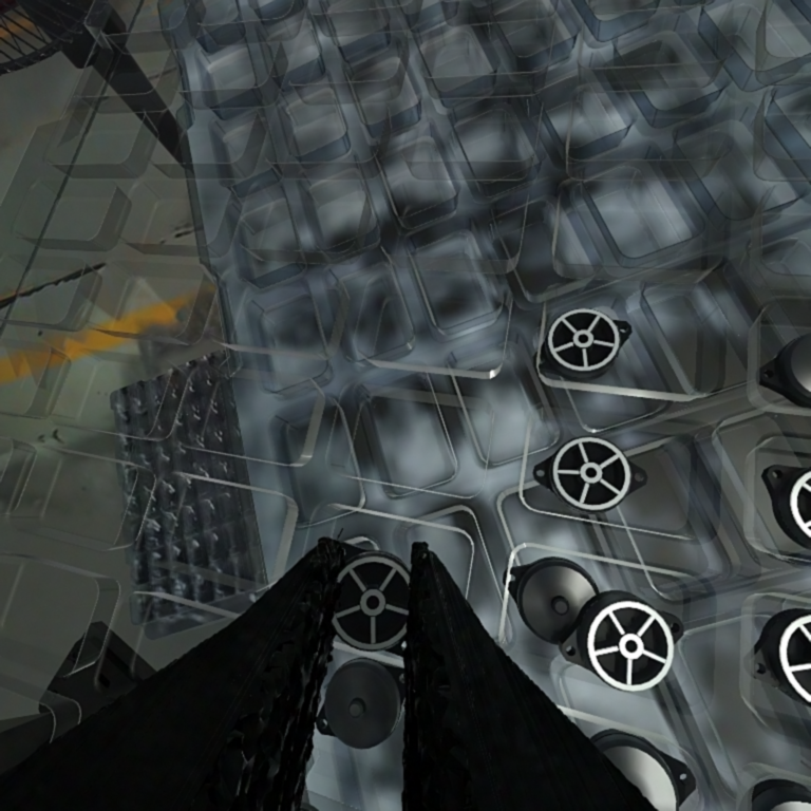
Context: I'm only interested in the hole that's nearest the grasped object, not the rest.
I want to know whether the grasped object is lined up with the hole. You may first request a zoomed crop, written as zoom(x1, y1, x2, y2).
zoom(180, 450, 510, 780)
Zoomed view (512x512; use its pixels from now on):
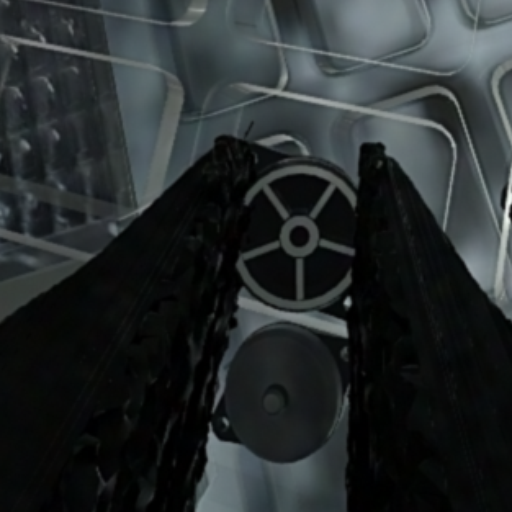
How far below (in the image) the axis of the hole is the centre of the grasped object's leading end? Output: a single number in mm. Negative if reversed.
5
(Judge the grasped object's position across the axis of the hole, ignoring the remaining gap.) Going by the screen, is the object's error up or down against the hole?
The error is down on the screen.
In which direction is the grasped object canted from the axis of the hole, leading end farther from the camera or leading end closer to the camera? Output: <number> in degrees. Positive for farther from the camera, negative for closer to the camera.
14
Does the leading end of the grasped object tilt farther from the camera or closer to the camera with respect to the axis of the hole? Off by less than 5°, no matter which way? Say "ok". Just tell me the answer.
Farther
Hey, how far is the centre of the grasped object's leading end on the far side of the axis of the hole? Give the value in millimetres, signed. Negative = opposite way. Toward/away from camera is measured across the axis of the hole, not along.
0
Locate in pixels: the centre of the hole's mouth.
[315, 184]
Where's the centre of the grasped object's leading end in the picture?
[300, 226]
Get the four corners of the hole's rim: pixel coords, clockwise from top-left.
[214, 75], [462, 124], [433, 310], [175, 240]
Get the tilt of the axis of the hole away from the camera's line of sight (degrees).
16°
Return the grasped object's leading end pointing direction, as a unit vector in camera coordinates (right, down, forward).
[-0.05, 0.21, 0.98]
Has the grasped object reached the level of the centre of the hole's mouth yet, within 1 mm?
No
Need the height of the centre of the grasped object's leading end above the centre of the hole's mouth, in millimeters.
14 mm
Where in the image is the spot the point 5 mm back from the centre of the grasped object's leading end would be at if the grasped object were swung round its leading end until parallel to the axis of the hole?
[289, 231]
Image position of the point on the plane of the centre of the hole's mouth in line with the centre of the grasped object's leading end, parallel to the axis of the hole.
[324, 217]
